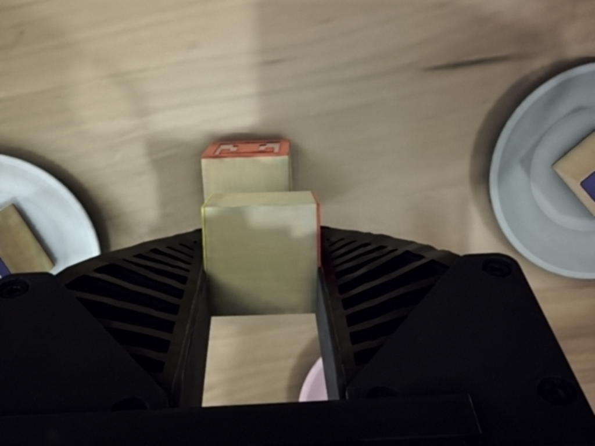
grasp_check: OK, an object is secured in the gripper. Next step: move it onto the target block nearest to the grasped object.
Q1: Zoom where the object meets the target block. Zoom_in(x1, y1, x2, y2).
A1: zoom_in(120, 70, 370, 320)
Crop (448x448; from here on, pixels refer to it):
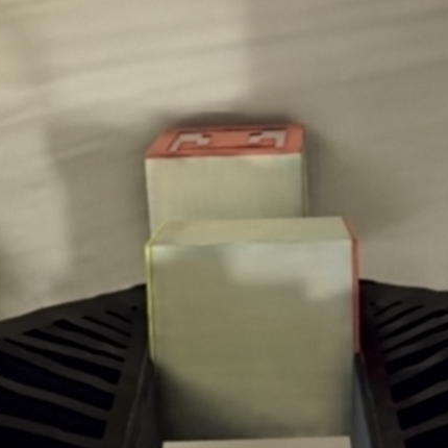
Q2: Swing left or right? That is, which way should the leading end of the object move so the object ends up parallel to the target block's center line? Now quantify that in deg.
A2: Right, 0.7 degrees
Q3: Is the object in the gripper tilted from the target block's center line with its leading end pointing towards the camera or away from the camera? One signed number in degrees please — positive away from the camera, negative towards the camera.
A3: 7.4
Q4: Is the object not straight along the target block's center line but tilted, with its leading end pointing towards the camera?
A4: No
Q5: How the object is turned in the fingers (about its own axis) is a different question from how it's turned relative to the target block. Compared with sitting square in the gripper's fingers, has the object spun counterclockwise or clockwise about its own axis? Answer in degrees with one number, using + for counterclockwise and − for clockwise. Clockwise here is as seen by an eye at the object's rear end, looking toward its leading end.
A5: -0.6
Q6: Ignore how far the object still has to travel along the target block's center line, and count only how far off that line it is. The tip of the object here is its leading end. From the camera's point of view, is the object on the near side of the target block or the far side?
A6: The far side.
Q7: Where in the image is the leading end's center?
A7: (257, 305)
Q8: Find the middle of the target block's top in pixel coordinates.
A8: (227, 231)
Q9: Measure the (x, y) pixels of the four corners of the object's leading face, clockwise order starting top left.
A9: (163, 221), (346, 216), (349, 387), (170, 392)
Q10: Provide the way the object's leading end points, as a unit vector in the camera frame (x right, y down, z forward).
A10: [-0.03, -0.16, 0.99]
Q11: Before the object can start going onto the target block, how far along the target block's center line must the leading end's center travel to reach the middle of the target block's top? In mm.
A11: Can't tell exactly from nearly end-on: roughly 14 to 38 mm. A side view would settle it.
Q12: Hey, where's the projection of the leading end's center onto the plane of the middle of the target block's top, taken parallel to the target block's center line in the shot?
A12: (267, 258)
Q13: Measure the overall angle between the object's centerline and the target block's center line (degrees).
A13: 7.4 degrees
